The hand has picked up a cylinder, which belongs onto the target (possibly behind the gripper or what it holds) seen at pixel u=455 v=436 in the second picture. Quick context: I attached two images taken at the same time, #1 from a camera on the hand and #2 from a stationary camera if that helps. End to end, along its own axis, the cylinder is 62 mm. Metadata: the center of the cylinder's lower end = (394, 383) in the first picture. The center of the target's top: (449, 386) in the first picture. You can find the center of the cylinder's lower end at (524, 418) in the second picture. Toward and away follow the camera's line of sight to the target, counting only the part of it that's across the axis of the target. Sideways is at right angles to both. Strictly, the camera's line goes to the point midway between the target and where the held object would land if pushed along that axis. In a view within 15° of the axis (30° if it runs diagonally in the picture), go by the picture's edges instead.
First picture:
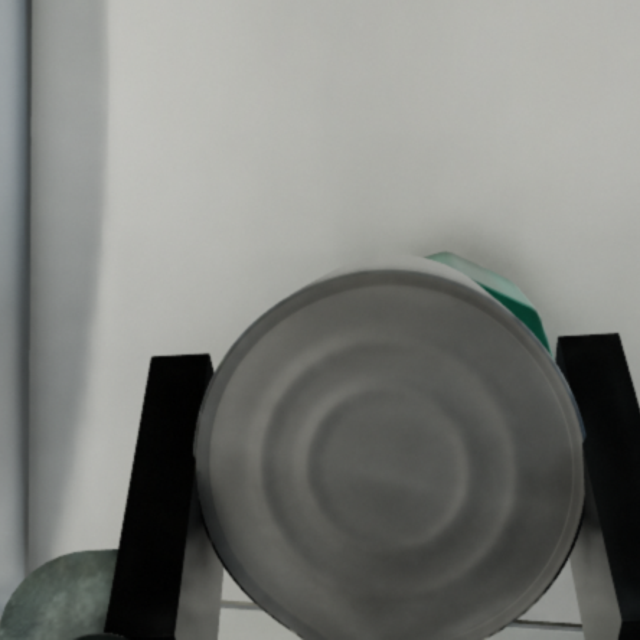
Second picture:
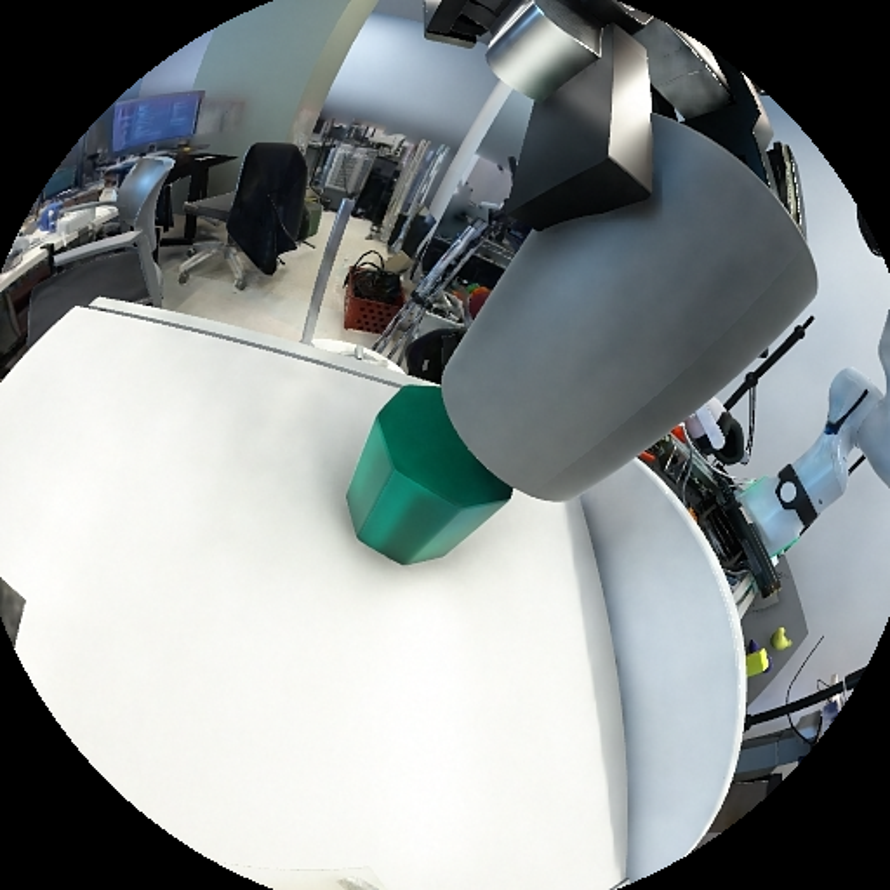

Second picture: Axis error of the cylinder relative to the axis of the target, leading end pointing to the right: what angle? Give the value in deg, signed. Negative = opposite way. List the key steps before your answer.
Leading end at (524, 418)
50 mm back along its center line: (682, 245)
If it were straight, that would be at (668, 235)
The difference has a component of 15.5 px to the right
At about 5.81 px/mm, that's 15.5 / 5.81 = 2.7 mm
Its back end leans asin(2.7 / 50) = 3° that way, so its leading end points to the left
So: -3
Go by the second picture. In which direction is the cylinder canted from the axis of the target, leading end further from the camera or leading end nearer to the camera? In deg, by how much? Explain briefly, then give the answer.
Leading end at (524, 418)
50 mm back along its center line: (682, 245)
If it were straight, that would be at (668, 235)
The difference has a component of 2.7 px nearer to the camera
At about 1.01 px/mm, that's 2.7 / 1.01 = 2.7 mm
Its back end leans asin(2.7 / 50) = 3° that way, so its leading end points further from the camera
So: 3° further
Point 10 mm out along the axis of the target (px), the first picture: (452, 399)
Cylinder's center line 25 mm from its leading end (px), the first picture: (392, 409)
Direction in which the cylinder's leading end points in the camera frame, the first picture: [0.07, -0.07, 1.00]
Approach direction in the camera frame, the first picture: [0.06, -0.14, 0.99]
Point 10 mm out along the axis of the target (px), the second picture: (474, 409)
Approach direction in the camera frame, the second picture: [-0.41, 0.60, 0.68]
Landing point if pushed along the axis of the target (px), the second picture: (491, 456)
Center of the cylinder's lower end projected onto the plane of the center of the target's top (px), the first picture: (394, 364)
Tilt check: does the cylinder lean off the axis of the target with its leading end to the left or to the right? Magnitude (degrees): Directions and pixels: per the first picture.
1° right
